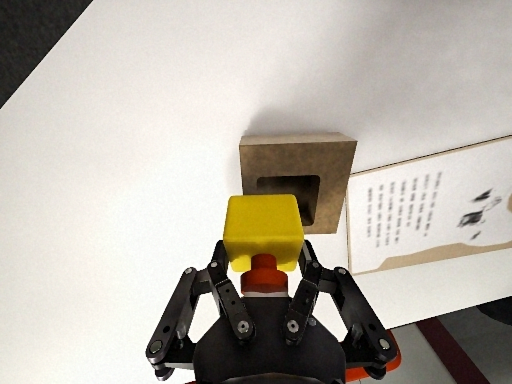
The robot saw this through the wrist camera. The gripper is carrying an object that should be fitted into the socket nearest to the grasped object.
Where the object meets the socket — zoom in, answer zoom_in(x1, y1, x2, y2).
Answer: zoom_in(170, 110, 390, 330)
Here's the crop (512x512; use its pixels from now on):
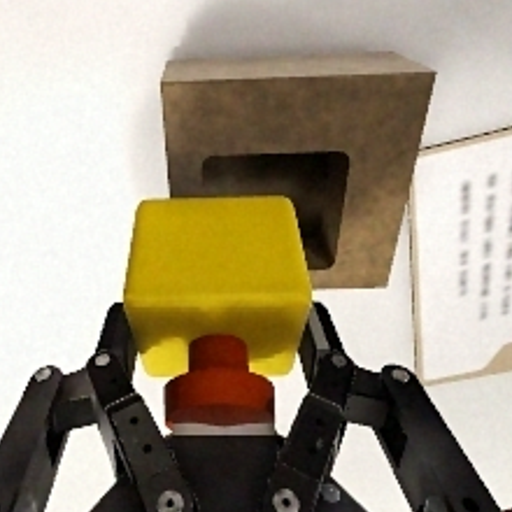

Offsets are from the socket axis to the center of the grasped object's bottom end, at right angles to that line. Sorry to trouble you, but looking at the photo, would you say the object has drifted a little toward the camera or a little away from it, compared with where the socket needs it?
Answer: away

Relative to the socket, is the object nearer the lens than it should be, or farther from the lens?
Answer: Farther

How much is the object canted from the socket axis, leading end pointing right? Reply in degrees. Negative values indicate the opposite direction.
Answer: 3

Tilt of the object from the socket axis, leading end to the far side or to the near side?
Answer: Near side

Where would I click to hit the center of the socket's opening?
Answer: (272, 217)

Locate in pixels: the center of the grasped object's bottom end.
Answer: (214, 241)

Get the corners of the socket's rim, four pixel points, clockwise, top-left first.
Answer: (200, 155), (351, 150), (334, 269), (205, 273)

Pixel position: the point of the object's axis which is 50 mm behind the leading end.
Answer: (217, 336)

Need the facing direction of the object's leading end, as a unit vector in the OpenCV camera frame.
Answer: [0.00, -0.70, 0.71]

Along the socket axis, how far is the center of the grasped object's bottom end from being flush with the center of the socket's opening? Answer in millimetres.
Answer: 9.2 mm

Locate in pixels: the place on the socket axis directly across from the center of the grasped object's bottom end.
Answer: (275, 227)

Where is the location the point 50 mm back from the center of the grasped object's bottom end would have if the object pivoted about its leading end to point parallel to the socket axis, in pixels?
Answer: (219, 315)

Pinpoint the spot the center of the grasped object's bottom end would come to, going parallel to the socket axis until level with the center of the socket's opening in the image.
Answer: (214, 230)
